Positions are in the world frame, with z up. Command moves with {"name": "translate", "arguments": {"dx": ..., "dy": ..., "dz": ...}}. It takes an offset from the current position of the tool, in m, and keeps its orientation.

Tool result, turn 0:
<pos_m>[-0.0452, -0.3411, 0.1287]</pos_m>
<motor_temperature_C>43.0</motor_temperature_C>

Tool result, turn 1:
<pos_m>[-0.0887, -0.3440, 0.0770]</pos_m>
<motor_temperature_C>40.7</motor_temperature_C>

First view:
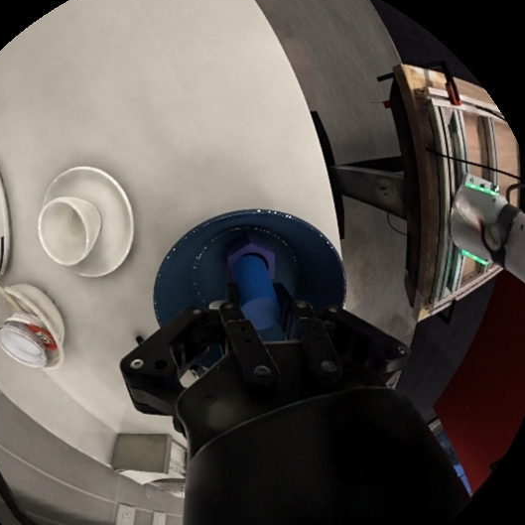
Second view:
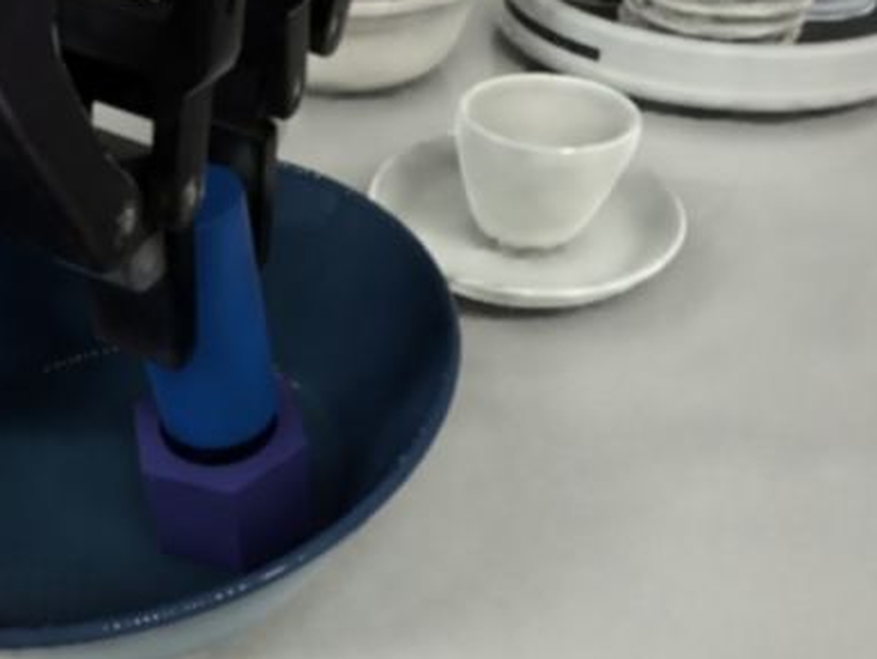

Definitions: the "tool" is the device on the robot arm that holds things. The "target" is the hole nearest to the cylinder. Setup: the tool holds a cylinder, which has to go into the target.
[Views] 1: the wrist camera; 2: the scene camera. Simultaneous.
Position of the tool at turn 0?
[-0.0452, -0.3411, 0.1287]
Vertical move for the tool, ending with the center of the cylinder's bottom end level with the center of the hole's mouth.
{"name": "translate", "arguments": {"dx": 0.0000, "dy": 0.0000, "dz": -0.0024}}
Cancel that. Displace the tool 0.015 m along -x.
{"name": "translate", "arguments": {"dx": -0.0150, "dy": 0.0000, "dz": 0.0000}}
